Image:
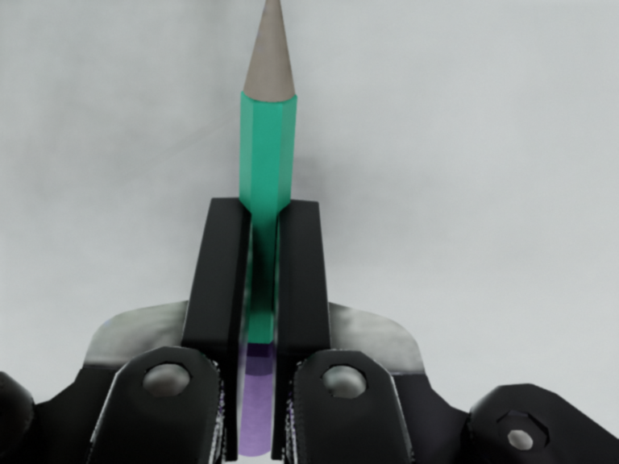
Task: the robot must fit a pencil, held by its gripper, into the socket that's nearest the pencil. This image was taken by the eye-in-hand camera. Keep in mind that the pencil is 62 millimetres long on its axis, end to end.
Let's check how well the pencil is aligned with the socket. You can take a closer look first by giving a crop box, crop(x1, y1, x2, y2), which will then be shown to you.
crop(150, 190, 370, 410)
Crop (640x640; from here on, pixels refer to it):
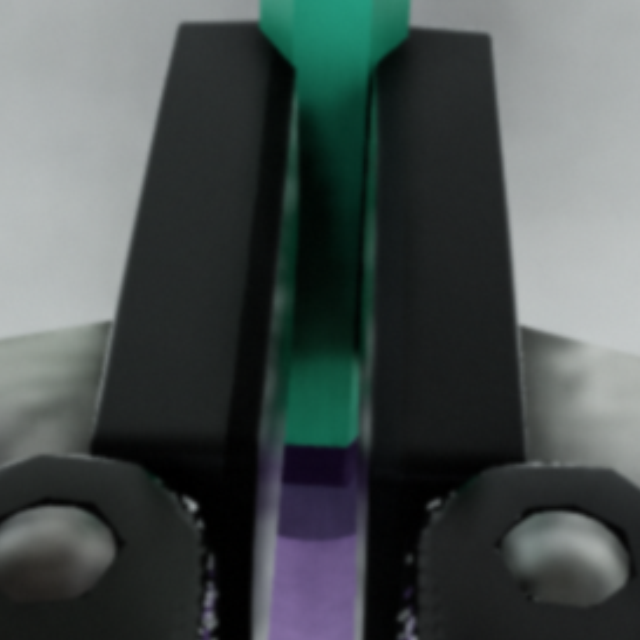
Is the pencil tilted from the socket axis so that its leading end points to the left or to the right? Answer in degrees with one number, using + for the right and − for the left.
1
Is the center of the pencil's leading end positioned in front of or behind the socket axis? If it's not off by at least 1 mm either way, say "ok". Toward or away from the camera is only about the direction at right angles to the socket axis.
ok
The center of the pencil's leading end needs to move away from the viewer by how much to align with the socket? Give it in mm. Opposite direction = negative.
-0.5
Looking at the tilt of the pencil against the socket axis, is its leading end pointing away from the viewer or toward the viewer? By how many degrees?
18 deg toward
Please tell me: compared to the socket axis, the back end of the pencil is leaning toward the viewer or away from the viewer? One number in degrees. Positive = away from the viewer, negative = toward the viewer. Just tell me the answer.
18
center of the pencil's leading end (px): [318, 409]
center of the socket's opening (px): [315, 429]
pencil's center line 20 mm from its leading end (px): [328, 161]
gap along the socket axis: 1.8 mm
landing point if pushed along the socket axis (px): [317, 422]
